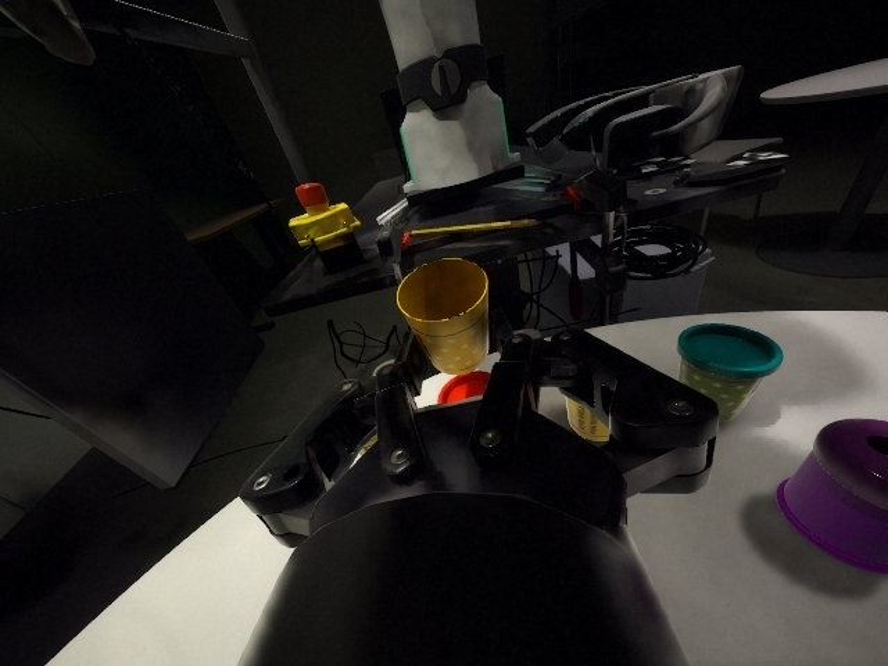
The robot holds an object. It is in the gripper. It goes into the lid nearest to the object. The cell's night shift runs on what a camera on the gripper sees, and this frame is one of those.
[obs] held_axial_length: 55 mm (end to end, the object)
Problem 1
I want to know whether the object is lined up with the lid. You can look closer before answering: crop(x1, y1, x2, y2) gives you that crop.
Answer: crop(350, 230, 580, 460)
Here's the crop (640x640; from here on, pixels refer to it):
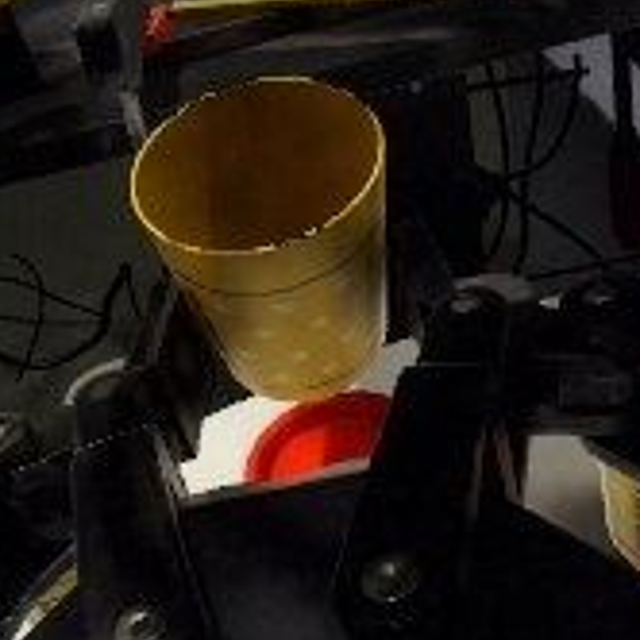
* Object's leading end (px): (304, 336)
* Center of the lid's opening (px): (339, 458)
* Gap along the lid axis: 40.7 mm
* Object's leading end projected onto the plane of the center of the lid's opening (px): (337, 457)
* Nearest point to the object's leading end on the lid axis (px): (306, 337)
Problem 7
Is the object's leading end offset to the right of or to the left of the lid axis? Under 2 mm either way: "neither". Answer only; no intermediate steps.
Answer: neither
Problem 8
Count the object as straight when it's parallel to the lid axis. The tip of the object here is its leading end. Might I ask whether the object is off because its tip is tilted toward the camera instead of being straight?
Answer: No
